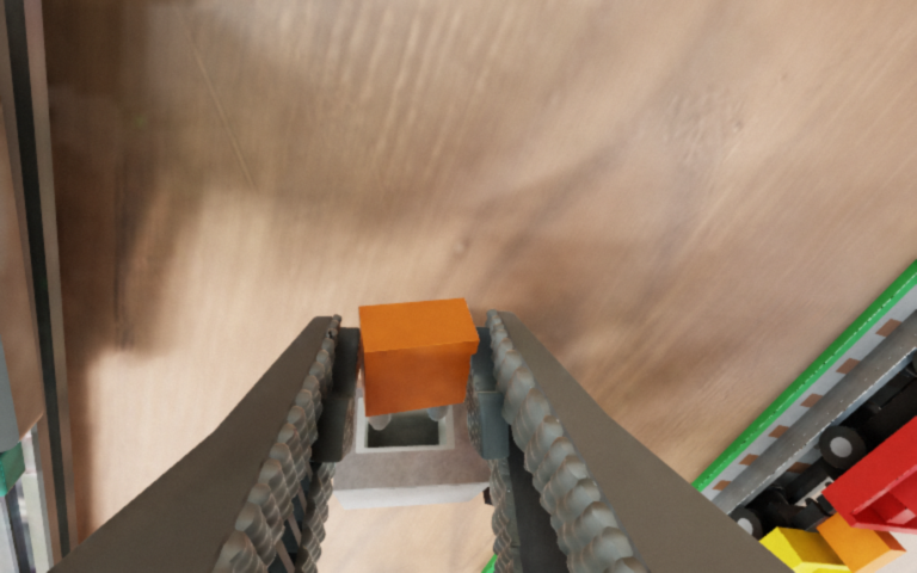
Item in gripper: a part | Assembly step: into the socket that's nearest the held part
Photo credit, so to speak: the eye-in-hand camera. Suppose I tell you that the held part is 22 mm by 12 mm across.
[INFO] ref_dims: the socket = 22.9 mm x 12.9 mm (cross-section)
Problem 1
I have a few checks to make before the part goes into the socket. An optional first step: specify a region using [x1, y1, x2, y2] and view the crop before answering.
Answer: [270, 270, 500, 500]
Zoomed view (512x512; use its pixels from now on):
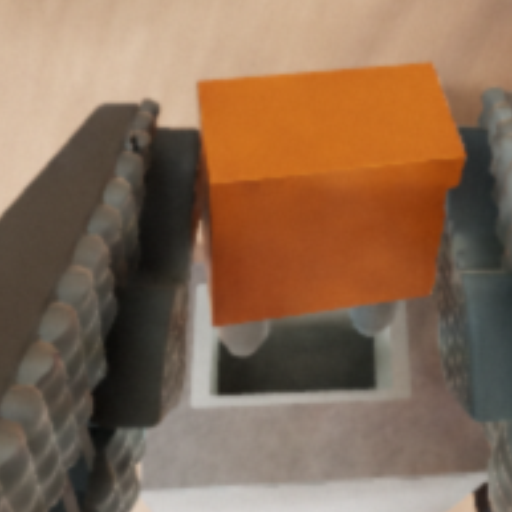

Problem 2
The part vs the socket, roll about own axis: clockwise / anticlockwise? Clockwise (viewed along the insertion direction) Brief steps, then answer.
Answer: Across its leading end, its midline runs from [222, 345] to [388, 320]
Matched to the socket, that would run from [222, 334] to [390, 330]
So it's rolled about 8° anticlockwise
Answer: anticlockwise

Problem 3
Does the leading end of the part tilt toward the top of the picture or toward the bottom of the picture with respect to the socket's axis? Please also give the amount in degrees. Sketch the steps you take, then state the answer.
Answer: Leading end at [307, 332]
30 mm back along its center line: [325, 161]
If it were straight, that would be at [322, 235]
The difference has a component of 79.2 px toward the top of the picture
At about 10.45 px/mm, that's 79.2 / 10.45 = 7.6 mm
Its rear end leans asin(7.6 / 30) = 15° that way, so its leading end points toward the bottom of the picture
Answer: down, 15 degrees

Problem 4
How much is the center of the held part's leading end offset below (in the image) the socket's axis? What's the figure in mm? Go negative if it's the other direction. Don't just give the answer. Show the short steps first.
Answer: Leading end at [307, 332], socket at [302, 340]
Gap along the axis ≈ 16.9 mm
Pushed straight in, it lands at [301, 370]
Its miss has a component of 29.6 px toward the bottom of the picture
Scale that way ≈ 7.96 px/mm
Offset = 29.6 / 7.96 = 3.7 mm
Answer: 3.7

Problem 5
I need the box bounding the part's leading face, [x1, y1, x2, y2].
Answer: [223, 306, 388, 360]

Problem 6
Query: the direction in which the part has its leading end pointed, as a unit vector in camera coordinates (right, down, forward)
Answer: [-0.13, 0.73, 0.67]
